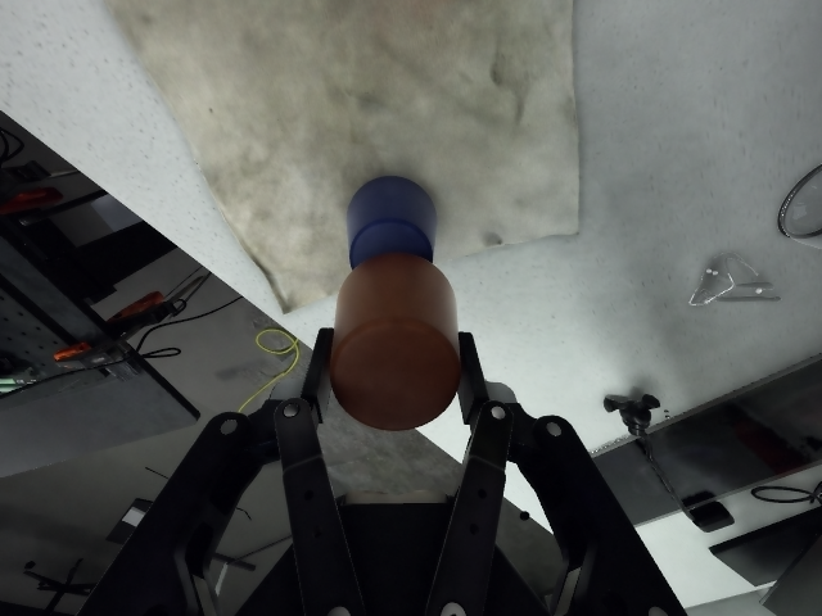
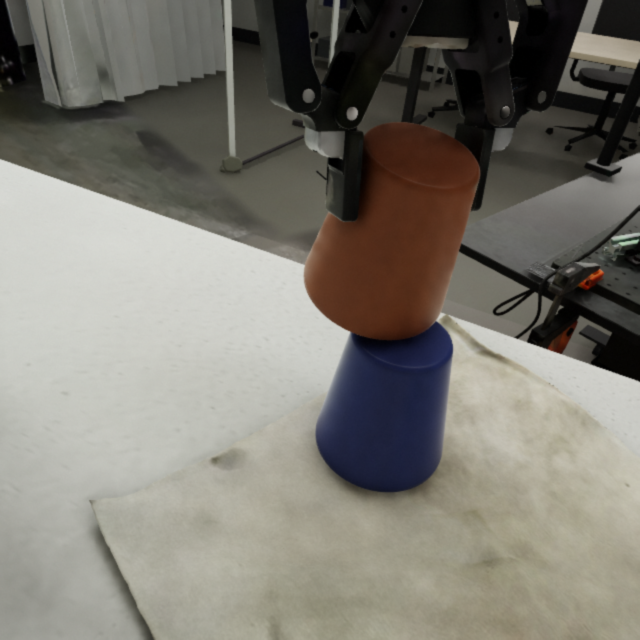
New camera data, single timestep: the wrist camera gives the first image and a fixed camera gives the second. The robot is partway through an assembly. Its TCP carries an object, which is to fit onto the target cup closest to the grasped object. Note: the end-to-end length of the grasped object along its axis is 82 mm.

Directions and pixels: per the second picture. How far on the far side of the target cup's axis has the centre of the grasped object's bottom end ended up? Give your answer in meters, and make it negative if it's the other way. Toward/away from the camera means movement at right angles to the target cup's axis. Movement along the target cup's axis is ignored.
0.0232

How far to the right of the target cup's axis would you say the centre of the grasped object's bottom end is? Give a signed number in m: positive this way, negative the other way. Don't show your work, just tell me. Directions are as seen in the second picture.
-0.0208

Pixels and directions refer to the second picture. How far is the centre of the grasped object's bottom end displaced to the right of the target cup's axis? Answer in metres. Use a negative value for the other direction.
-0.0208

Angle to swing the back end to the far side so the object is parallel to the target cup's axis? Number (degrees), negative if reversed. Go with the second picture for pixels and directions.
10

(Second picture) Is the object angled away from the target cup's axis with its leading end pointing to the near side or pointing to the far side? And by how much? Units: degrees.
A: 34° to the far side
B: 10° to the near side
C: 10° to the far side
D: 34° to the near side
C

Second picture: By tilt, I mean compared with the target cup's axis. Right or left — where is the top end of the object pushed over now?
It is pushed over to the right.

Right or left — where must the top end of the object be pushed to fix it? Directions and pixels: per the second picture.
It must be pushed to the left.
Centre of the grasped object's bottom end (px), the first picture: x=397, y=311
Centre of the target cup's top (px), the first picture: x=391, y=260
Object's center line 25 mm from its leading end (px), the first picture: x=396, y=326
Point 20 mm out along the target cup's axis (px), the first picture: x=391, y=274
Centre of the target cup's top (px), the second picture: x=402, y=334
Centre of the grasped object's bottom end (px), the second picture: x=373, y=285
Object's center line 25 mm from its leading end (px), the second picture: x=385, y=251
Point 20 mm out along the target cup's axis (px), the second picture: x=410, y=303
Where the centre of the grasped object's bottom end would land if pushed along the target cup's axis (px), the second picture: x=370, y=302
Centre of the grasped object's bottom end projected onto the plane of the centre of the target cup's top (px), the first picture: x=396, y=302

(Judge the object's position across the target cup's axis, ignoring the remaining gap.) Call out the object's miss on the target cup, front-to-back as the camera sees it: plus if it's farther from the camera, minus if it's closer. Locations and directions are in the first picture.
+30.9 mm

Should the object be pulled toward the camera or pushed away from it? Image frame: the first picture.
pulled
